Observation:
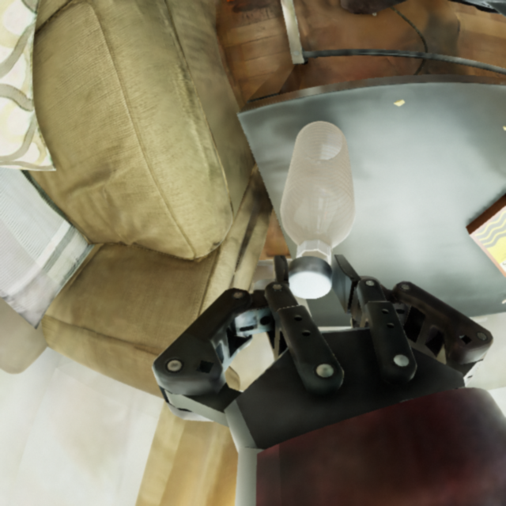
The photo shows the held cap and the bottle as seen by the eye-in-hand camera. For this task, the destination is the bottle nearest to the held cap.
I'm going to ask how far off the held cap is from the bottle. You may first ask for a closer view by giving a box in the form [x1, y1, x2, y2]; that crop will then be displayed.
[260, 220, 360, 320]
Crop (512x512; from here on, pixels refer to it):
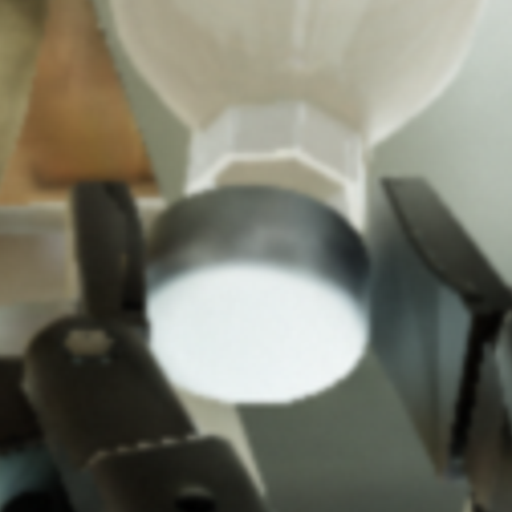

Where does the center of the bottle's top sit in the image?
[274, 210]

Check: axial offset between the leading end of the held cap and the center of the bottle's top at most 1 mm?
no

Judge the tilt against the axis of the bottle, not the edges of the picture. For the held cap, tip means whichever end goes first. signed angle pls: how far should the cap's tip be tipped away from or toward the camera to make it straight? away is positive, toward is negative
-3°

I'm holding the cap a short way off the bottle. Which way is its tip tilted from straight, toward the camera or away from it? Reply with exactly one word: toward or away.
away

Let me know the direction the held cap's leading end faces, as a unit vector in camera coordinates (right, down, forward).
[0.21, -0.71, 0.68]

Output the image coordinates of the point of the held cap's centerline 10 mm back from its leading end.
[248, 321]

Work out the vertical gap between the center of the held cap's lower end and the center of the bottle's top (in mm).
9.0 mm

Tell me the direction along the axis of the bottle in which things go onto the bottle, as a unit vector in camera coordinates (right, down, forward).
[0.22, -0.74, 0.64]

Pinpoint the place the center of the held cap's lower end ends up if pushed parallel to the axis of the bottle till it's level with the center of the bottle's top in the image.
[259, 209]

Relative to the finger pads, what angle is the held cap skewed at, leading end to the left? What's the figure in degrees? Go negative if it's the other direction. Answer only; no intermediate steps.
-12

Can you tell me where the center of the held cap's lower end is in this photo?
[254, 262]

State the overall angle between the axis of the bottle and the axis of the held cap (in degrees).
3 degrees
